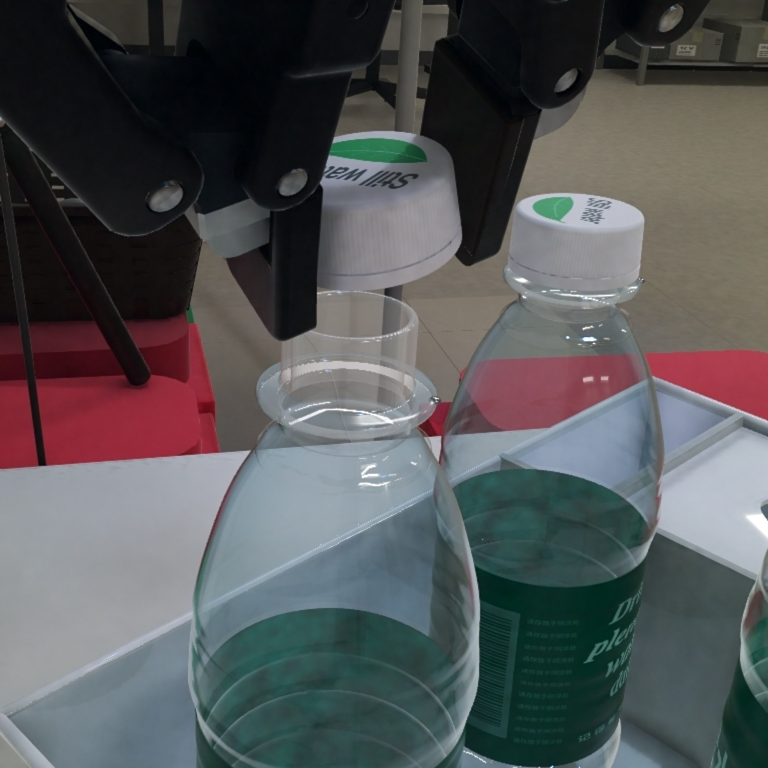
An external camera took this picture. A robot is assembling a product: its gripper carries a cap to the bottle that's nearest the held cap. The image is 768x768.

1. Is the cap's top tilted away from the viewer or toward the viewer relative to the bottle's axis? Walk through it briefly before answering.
If it were straight, the cap would be seen about 72° from end-on
It's seen about 62° from end-on
Its top leans 72 - 62 = 10° toward the viewer, so its bottom points away from the viewer
=> toward
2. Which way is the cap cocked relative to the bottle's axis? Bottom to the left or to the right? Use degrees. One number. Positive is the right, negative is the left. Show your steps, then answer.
Bottom at [371, 244]
10 mm back along its center line: [364, 194]
If it were straight, that would be at [374, 190]
The difference has a component of 9.5 px to the left
At about 5.68 px/mm, that's 9.5 / 5.68 = 1.7 mm
Its top leans asin(1.7 / 10) = 10° that way, so its bottom points to the right
=> 10
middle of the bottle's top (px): [350, 313]
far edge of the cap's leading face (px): [370, 204]
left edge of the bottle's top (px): [281, 309]
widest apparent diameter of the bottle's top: 138 px
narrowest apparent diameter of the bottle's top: 51 px
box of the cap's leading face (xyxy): [282, 203, 462, 291]
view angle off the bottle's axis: 68°
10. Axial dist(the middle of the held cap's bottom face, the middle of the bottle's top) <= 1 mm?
no
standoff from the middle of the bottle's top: 13.0 mm
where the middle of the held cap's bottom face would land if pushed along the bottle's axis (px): [367, 311]
